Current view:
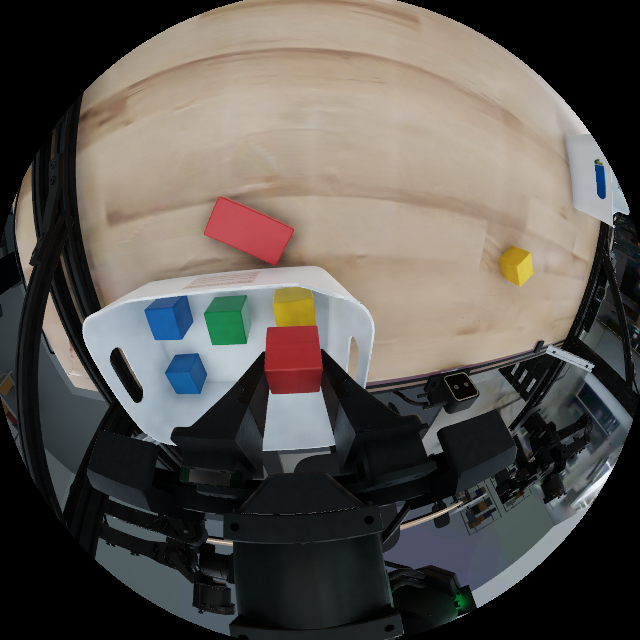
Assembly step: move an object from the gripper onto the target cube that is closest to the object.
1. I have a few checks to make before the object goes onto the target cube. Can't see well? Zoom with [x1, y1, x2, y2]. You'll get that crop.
[220, 280, 380, 440]
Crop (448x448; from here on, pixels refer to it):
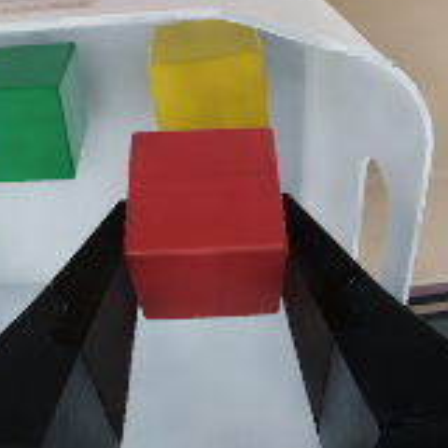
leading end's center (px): (204, 170)
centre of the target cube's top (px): (211, 111)
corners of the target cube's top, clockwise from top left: (145, 66), (263, 52), (272, 151), (164, 164)
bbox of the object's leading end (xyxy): [130, 124, 273, 210]
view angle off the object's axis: 53°
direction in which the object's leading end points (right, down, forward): [-0.10, -0.73, 0.67]
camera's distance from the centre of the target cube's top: 16.8 cm
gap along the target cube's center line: 27.4 mm
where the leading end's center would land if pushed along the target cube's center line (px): (202, 111)

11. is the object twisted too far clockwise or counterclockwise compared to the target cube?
clockwise

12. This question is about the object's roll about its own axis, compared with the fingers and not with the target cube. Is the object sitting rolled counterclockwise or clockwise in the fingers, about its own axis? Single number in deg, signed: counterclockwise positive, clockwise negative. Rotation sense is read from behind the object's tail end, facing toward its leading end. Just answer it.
-1

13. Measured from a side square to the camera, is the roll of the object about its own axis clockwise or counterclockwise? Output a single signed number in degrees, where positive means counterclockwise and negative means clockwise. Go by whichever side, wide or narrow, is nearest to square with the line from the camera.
+1

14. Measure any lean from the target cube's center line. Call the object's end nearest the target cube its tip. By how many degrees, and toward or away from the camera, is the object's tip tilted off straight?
18 degrees, toward the camera.

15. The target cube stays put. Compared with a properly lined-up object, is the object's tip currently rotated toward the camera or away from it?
The tip is rotated 18° toward the camera.
